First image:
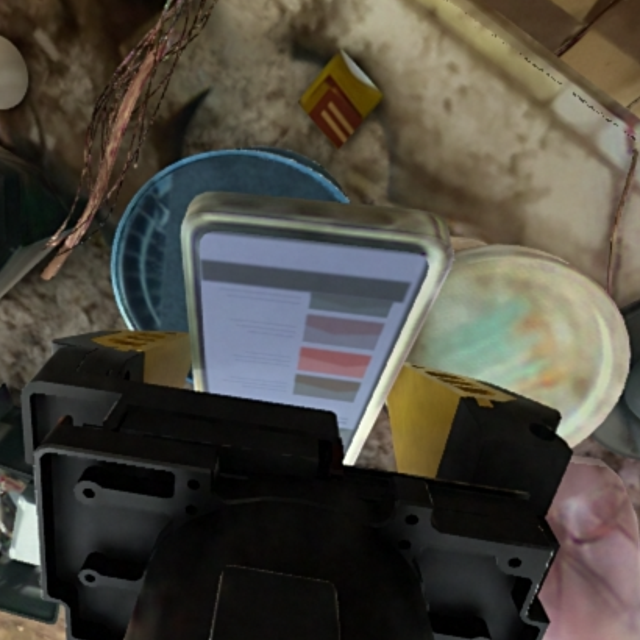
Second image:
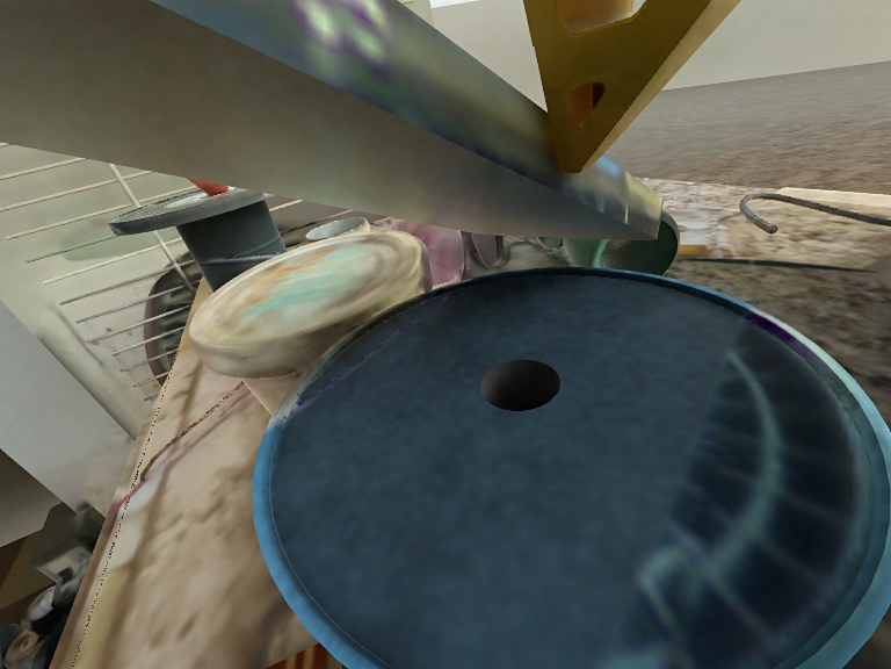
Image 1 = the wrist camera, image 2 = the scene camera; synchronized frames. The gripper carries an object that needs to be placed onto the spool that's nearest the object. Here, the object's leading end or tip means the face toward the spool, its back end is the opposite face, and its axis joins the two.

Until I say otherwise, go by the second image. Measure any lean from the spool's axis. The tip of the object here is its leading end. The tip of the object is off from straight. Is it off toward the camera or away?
toward
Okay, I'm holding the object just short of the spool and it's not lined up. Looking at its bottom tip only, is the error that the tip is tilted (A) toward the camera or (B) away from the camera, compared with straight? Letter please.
A
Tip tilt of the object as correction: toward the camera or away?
As correction, the tip should be tilted 21° away from the camera.
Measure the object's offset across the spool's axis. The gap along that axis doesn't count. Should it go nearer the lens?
Yes
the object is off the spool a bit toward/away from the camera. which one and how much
away, 29.0 mm
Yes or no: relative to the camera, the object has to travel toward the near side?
Yes
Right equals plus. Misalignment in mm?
-13.1 mm
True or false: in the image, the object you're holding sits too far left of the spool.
True
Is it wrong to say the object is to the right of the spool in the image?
Yes
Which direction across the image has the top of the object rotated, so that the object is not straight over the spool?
Right
